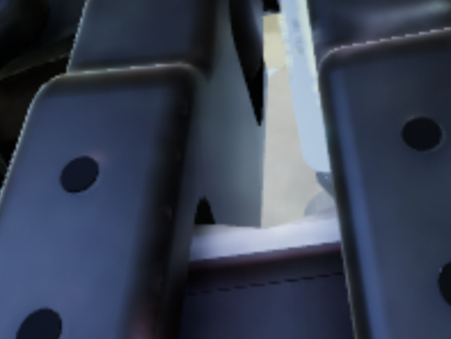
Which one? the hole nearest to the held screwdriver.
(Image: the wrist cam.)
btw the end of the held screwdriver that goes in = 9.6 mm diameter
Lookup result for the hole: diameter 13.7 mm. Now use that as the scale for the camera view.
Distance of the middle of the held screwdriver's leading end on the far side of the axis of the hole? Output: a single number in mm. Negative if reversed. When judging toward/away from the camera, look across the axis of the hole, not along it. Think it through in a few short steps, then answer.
Leading end at (336, 198), hole at (339, 212)
Gap along the axis ≈ 4.2 mm
Pushed straight in, it lands at (339, 216)
Its miss has a component of 4.1 px toward the camera
Scale that way ≈ 4.08 px/mm
Offset = 4.1 / 4.08 = 1.0 mm
=> -1.0

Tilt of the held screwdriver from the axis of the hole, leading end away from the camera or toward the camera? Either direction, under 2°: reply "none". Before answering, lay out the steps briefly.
Leading end at (336, 198)
30 mm back along its center line: (317, 79)
If it were straight, that would be at (313, 59)
The difference has a component of 17.5 px toward the camera
At about 3.43 px/mm, that's 17.5 / 3.43 = 5.1 mm
Its rear end leans asin(5.1 / 30) = 10° that way, so its leading end points away from the camera
=> Away

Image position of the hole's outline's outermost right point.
(374, 205)

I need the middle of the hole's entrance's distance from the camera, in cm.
17.2 cm
